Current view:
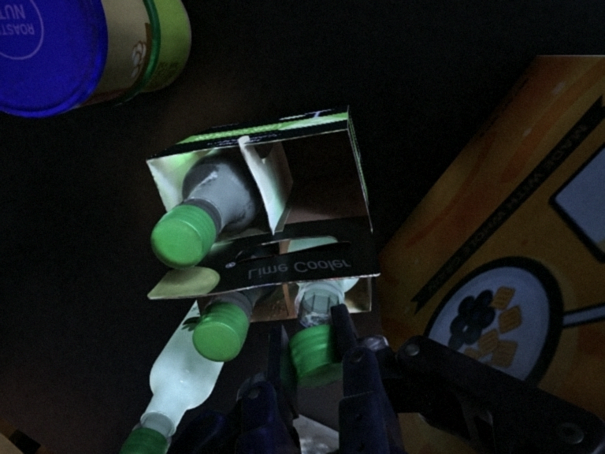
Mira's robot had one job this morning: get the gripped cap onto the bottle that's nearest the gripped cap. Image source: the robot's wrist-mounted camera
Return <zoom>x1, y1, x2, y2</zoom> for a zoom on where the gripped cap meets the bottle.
<zoom>250, 300, 360, 410</zoom>
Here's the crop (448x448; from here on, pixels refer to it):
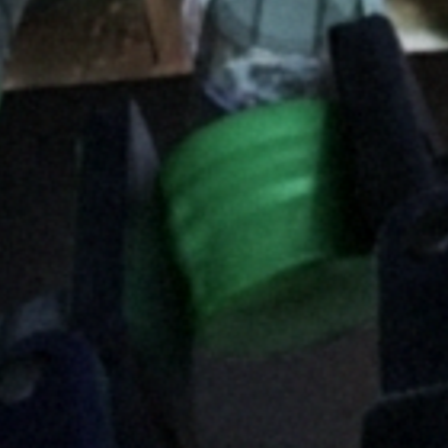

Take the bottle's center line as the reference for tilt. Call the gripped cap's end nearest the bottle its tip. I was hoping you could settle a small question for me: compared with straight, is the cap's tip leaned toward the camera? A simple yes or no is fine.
Yes

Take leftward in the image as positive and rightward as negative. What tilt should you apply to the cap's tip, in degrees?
-21°

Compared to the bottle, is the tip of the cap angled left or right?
Left.

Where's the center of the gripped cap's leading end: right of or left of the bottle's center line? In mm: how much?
0.6 mm left
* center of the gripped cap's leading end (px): (263, 155)
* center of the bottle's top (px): (274, 114)
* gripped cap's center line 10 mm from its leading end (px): (286, 242)
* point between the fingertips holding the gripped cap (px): (268, 131)
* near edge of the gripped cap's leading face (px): (290, 95)
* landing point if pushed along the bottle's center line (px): (268, 113)
